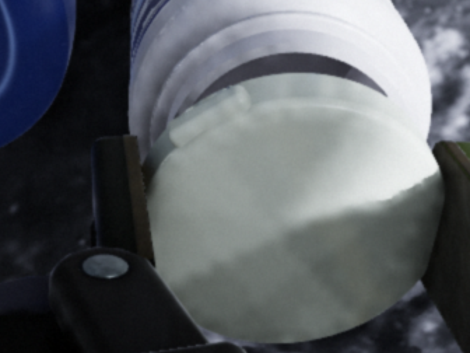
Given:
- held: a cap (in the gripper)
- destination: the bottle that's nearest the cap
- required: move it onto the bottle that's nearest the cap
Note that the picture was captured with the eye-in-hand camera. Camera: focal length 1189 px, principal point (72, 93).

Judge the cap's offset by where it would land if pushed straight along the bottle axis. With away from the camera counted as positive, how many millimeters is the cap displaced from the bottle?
2.3 mm
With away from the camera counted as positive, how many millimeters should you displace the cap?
-2.3 mm
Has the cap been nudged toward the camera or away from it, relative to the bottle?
Away from it
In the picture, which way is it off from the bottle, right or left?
left
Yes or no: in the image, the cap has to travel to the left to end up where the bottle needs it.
No
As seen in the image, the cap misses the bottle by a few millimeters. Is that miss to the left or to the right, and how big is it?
To the left, 2.4 mm
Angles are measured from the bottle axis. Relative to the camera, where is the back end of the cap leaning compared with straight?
Away from the camera
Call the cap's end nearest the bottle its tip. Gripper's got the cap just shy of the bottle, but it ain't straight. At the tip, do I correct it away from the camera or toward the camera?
Away
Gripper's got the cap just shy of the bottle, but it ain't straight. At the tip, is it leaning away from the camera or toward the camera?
Toward
